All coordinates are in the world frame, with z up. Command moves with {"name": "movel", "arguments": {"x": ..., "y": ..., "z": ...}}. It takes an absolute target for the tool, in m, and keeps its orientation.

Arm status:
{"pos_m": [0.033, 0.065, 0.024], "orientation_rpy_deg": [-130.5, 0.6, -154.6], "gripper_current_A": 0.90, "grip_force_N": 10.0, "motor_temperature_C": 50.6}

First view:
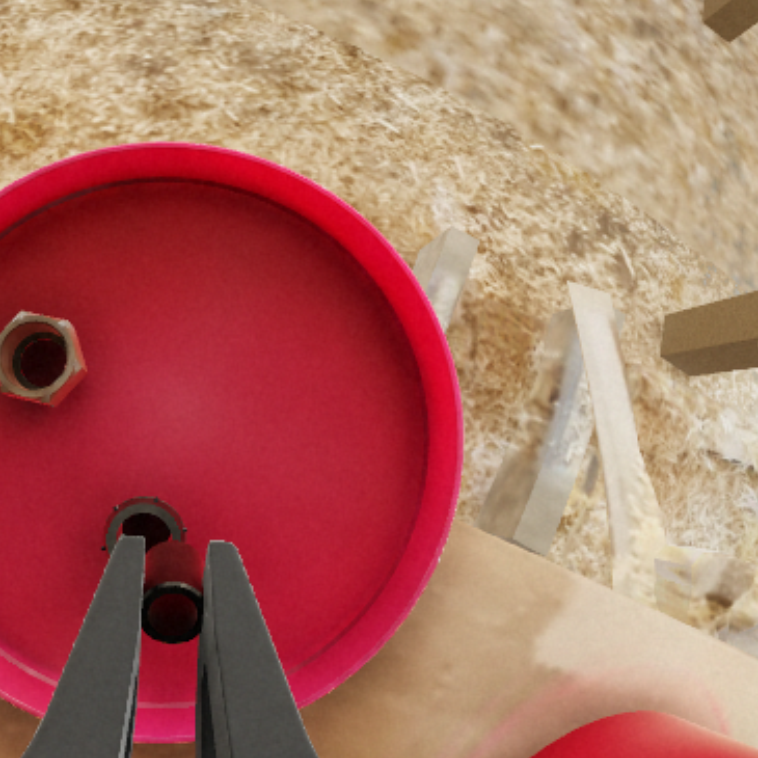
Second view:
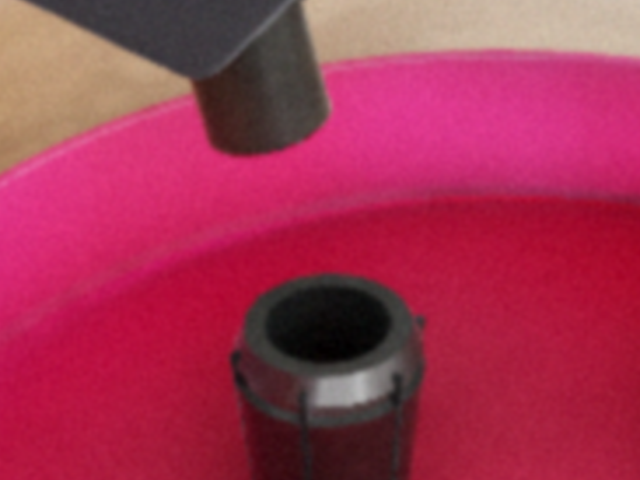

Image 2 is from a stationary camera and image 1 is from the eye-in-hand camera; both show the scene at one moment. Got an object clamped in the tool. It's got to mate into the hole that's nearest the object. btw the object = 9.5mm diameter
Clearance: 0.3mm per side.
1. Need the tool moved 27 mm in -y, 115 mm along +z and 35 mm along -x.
{"name": "movel", "arguments": {"x": -0.002, "y": 0.038, "z": 0.139}}
